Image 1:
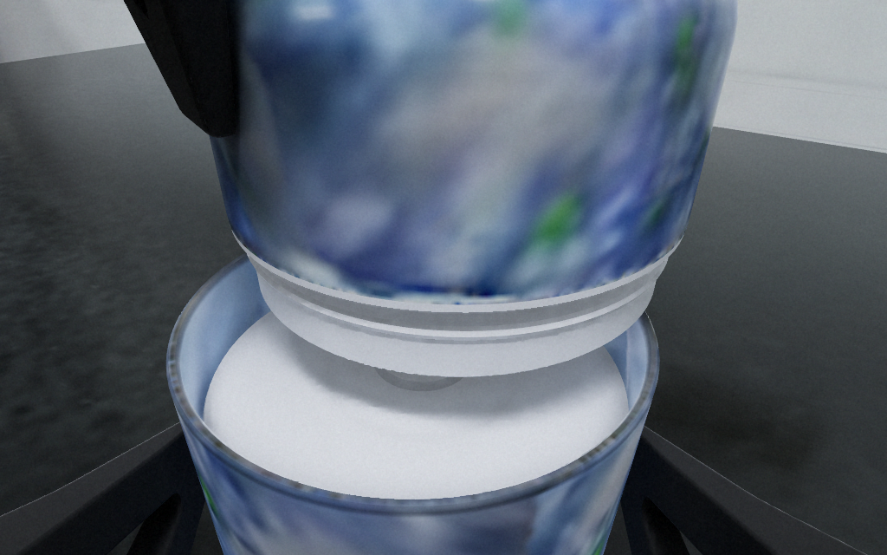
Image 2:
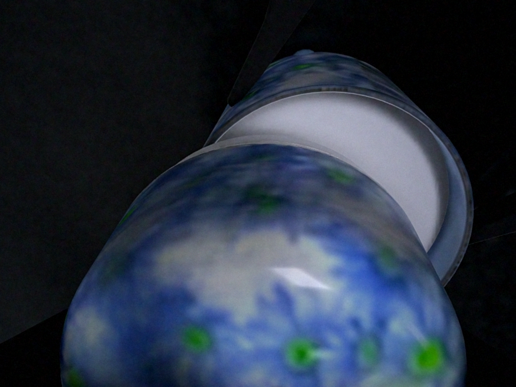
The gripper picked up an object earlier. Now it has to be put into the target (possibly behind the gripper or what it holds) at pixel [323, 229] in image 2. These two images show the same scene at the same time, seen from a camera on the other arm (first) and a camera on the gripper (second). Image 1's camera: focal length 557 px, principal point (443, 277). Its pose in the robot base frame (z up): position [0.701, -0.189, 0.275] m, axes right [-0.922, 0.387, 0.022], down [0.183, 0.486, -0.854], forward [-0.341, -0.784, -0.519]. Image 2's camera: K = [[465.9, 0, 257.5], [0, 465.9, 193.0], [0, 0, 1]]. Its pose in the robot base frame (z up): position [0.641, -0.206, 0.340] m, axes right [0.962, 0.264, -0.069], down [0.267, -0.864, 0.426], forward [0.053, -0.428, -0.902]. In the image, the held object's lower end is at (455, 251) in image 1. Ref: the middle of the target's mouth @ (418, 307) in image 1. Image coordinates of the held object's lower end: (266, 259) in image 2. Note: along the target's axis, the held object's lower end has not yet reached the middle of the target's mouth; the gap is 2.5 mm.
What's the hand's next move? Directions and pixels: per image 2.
Shift the object 17.5 mm right and 9.2 mm to the near side. Then slide it straight in.
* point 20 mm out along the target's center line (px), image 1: (417, 211)
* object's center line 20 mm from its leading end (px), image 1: (456, 162)
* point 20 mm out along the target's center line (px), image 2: (327, 266)
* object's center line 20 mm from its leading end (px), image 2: (264, 300)
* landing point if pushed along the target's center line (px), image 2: (267, 255)
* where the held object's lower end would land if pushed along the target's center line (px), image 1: (455, 261)
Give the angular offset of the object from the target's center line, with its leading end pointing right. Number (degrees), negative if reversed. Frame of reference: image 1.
1
